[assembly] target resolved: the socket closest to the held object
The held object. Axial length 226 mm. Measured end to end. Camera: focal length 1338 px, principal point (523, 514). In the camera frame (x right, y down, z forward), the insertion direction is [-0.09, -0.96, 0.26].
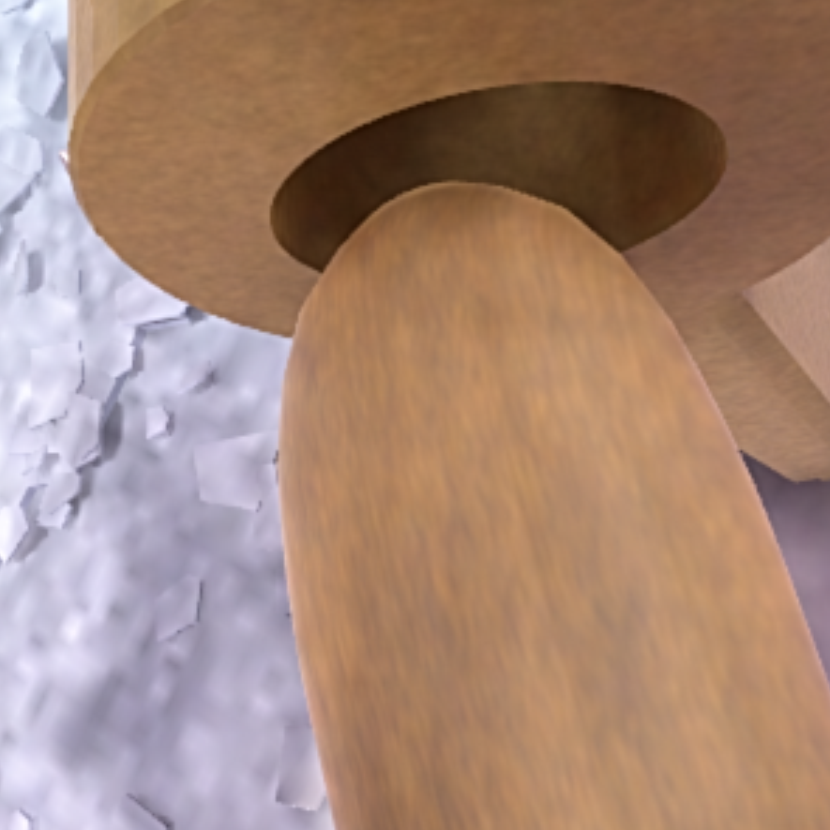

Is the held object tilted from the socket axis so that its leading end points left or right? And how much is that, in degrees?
Left, 10.6 degrees

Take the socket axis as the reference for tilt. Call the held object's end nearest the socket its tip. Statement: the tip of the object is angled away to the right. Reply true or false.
false

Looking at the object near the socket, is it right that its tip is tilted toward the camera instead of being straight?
No

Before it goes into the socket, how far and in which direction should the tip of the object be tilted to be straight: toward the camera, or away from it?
5.4° toward the camera

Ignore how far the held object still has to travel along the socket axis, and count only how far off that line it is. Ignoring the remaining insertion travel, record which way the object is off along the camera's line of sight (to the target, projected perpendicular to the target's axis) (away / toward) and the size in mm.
Toward, 1.3 mm

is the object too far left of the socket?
yes

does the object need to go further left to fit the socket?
no
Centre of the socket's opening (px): (495, 200)
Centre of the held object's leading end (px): (419, 211)
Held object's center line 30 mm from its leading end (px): (544, 639)
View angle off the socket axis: 61.6 degrees
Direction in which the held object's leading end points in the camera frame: [-0.27, -0.90, 0.34]
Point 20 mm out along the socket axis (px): (520, 487)
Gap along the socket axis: 0.0011 m
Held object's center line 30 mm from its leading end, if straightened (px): (452, 666)
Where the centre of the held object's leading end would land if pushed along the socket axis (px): (418, 195)
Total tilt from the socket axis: 11.9 degrees
